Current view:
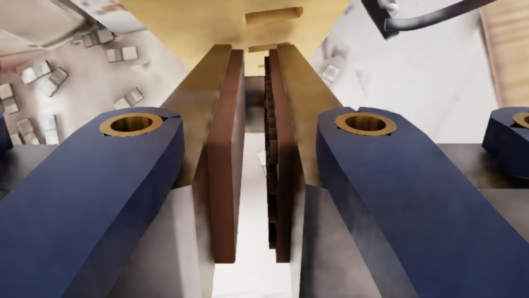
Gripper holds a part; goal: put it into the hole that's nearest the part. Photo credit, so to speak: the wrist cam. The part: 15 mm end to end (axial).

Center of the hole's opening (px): [268, 47]
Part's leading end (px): [253, 76]
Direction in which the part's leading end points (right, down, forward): [-0.03, -1.00, 0.03]
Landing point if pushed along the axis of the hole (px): [249, 47]

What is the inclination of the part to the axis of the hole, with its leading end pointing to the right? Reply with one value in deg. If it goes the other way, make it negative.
6

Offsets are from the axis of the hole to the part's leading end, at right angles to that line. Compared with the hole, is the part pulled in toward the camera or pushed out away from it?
Pulled in

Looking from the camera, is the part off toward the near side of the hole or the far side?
Near side

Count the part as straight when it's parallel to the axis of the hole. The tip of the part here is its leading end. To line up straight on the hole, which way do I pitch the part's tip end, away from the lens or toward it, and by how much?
Toward the lens, 5°

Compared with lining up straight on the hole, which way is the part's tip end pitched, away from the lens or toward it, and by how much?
Away from the lens, 5°
